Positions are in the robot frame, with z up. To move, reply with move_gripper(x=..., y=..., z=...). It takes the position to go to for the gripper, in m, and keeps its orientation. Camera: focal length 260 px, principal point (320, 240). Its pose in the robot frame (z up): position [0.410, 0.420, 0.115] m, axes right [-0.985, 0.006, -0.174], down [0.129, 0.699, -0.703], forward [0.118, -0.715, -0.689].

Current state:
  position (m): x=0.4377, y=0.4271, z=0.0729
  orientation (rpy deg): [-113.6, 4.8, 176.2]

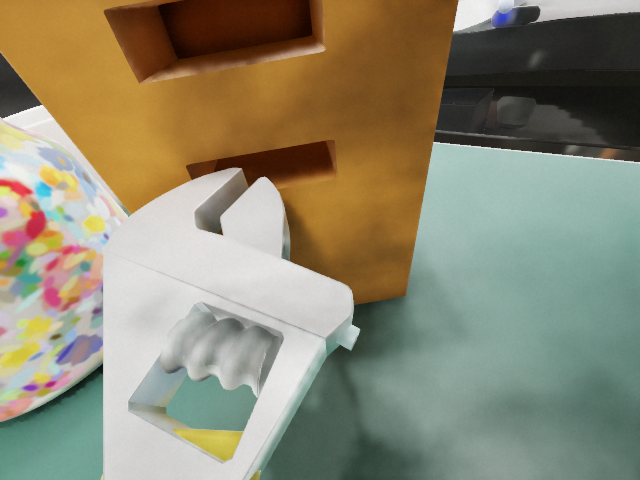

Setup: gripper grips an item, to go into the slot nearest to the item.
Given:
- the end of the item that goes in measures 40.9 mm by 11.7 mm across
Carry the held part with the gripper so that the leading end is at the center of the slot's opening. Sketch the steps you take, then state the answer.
Now at x=0.4377, y=0.4271, z=0.0729
Move by x=-0.0076, y=-0.0032, z=-0.0005
x: 0.4377 - 0.0076 = 0.4301
y: 0.4271 - 0.0032 = 0.4239
z: 0.0729 - 0.0005 = 0.0724
=> move_gripper(x=0.4301, y=0.4239, z=0.0724)
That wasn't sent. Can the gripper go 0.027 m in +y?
move_gripper(x=0.4377, y=0.4541, z=0.0729)
